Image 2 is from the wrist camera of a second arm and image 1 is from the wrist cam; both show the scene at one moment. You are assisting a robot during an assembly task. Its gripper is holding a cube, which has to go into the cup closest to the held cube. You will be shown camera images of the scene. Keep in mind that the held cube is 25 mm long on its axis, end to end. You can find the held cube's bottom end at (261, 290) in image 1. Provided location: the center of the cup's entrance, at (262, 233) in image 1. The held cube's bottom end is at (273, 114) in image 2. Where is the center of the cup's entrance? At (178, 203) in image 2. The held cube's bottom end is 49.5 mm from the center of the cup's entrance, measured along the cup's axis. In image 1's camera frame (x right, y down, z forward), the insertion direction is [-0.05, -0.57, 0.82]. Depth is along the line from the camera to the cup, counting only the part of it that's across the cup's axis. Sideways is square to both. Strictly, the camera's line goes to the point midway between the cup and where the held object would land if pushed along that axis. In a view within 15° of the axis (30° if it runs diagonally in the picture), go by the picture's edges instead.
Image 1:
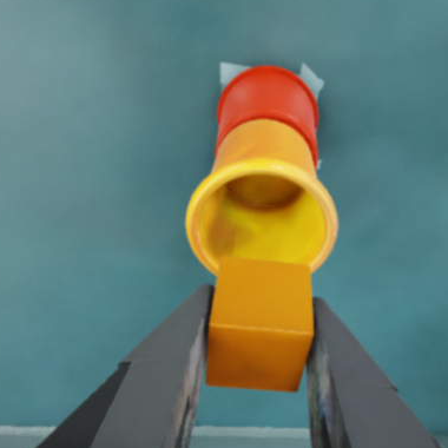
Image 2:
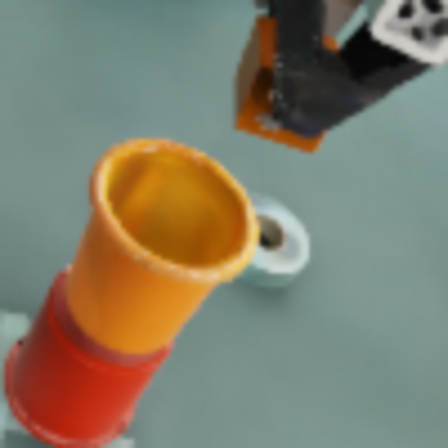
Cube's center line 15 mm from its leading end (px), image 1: (258, 331)
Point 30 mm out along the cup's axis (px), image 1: (260, 282)
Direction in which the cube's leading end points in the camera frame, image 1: [-0.02, -0.64, 0.77]
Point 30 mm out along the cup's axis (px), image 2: (210, 143)
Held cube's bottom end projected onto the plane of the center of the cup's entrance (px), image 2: (213, 214)
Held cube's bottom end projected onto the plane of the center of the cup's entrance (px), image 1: (264, 205)
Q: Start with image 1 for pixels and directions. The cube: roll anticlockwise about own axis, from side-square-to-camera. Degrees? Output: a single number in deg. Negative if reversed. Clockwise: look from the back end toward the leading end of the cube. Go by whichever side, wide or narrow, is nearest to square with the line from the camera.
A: -4
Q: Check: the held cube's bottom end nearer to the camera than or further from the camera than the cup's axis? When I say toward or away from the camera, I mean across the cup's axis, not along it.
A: Nearer
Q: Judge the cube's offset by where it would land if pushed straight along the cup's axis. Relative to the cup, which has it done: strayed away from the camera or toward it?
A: toward
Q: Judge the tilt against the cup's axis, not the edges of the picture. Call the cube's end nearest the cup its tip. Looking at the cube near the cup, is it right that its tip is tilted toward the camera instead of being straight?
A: Yes
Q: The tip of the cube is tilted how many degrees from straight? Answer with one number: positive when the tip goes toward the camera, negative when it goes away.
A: +5°
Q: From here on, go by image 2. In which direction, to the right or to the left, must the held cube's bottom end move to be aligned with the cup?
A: Left
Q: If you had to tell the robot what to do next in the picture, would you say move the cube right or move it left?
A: I'd say move it left.
